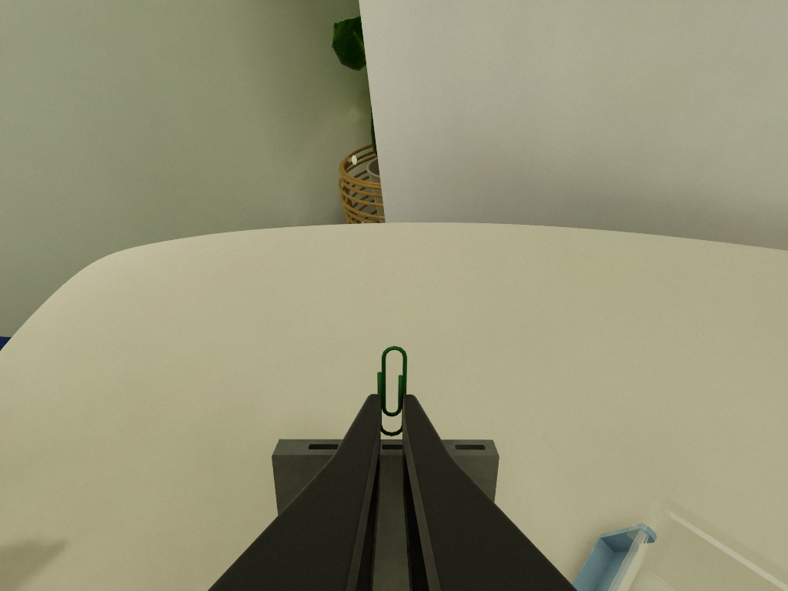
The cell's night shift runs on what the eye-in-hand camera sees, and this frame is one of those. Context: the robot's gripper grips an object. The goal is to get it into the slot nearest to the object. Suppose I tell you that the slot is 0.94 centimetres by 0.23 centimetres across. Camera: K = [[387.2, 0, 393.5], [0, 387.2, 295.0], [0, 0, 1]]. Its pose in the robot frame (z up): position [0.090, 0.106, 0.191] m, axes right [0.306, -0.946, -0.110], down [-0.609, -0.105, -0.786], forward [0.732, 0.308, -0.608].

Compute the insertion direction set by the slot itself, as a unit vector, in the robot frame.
[-0.36, 0.00, -0.93]
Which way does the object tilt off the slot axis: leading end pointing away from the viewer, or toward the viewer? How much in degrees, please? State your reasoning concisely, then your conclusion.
If it were straight, the object would be seen about 52° from end-on
It's seen about 50° from end-on
Its back end leans 52 - 50 = 2° toward the viewer, so its leading end points away from the viewer
=> away, 2 degrees
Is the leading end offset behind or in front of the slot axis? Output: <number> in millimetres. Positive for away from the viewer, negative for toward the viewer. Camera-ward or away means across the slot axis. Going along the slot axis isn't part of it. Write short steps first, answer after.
Leading end at (391, 435), slot at (396, 447)
Gap along the axis ≈ 7.3 mm
Pushed straight in, it lands at (391, 456)
Its miss has a component of 9.8 px toward the viewer
Scale that way ≈ 2.28 px/mm
Offset = 9.8 / 2.28 = 4.3 mm
=> -4.3
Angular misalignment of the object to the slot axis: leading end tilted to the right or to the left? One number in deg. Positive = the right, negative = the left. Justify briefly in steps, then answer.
Leading end at (391, 435)
20 mm back along its center line: (392, 376)
If it were straight, that would be at (392, 374)
The difference has a component of 0.0 px to the right
At about 3.64 px/mm, that's 0.0 / 3.64 = 0.0 mm
Its back end leans asin(0.0 / 20) = 0° that way
=> 0
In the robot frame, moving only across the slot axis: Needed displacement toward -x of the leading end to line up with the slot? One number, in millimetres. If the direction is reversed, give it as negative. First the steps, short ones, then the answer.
Move to the right ≈ 1.6 mm, along [0.30, -0.95, -0.11]
Move away from the viewer ≈ 4.3 mm, along [0.88, 0.32, -0.34]
x: 1.6 × 0.3 + 4.3 × 0.88 = 4.3 mm
=> -4.3
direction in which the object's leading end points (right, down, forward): [-0.01, 0.94, 0.34]
